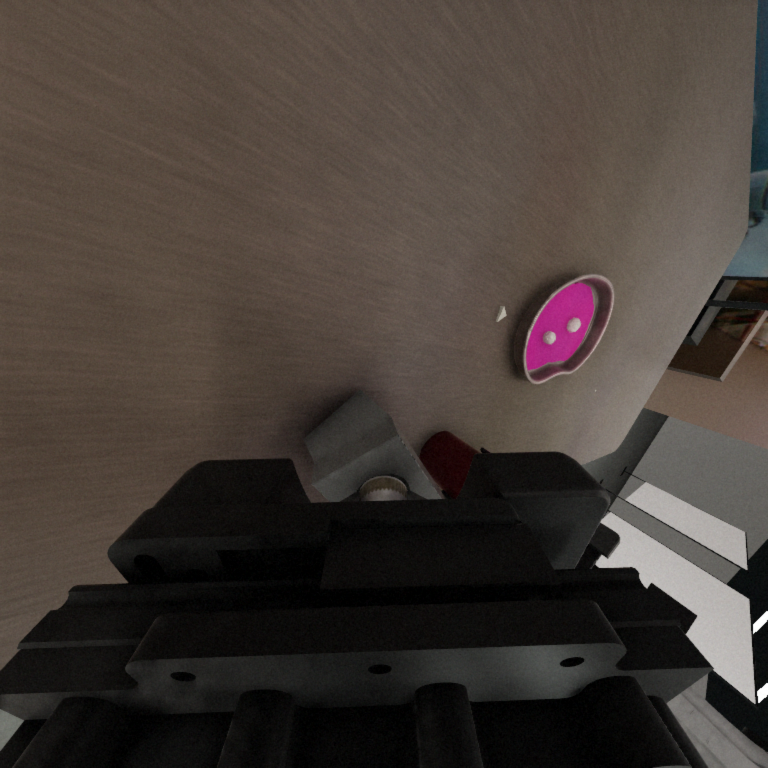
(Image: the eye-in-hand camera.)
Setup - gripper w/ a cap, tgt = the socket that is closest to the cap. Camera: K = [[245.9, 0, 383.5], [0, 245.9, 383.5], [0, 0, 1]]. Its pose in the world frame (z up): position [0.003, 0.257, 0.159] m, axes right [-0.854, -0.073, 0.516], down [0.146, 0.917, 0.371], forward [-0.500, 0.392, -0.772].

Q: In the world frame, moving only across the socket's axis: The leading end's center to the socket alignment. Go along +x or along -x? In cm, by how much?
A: -x, 0.09 cm
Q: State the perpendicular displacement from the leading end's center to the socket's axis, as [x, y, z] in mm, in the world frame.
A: [-0.9, 5.6, 0.4]
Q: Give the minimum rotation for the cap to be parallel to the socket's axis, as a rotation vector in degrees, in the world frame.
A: [-1, -8, 0]
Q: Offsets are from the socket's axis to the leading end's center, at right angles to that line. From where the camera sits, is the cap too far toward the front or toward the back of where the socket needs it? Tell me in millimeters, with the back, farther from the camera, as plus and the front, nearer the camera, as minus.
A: -5.7 mm
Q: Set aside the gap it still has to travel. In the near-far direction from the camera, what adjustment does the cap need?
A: Move it farther from the camera.
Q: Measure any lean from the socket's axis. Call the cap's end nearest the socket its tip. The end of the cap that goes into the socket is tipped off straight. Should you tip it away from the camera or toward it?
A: toward
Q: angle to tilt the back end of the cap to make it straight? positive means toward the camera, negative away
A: -2.3°
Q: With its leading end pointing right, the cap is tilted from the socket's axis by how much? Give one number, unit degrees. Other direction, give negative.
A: 7.6
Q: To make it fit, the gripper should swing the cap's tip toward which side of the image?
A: Left
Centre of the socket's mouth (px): (383,495)
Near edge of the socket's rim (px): (378,475)
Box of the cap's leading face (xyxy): [359, 475, 407, 511]
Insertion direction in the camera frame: [-0.17, -0.40, 0.90]
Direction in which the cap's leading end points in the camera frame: [-0.03, -0.39, 0.92]
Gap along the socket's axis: 0.40 cm
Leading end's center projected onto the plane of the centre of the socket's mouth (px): (382,489)
